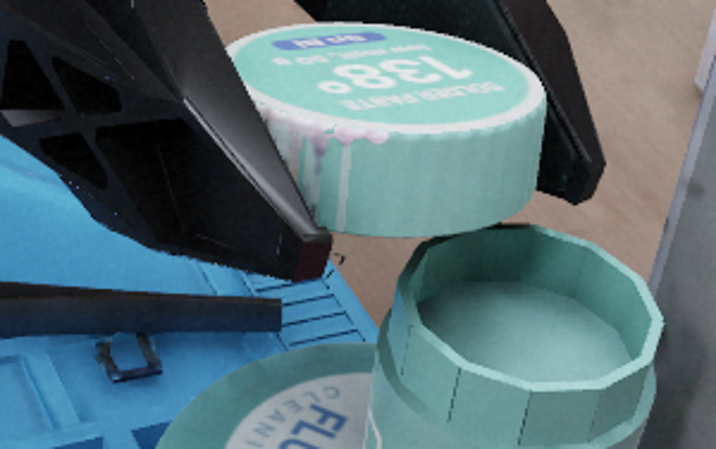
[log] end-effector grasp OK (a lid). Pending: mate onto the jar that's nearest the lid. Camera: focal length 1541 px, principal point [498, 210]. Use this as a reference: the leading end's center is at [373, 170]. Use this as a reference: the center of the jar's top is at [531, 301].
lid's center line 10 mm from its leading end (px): [380, 89]
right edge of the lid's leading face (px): [535, 191]
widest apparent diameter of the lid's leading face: 328 px
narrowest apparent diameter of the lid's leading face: 124 px
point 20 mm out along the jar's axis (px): [565, 162]
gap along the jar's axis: 12 mm
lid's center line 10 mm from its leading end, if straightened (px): [385, 97]
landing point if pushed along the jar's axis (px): [360, 252]
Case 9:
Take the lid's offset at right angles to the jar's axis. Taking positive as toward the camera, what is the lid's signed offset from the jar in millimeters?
-3 mm
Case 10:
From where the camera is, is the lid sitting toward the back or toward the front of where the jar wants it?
back
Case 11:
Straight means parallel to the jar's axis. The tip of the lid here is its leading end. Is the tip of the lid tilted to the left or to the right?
The tip is tilted to the right.
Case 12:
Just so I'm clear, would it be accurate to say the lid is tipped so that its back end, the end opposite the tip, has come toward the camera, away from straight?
No
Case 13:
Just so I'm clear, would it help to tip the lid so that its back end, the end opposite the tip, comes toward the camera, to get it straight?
Yes
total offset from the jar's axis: 22 mm
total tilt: 12°
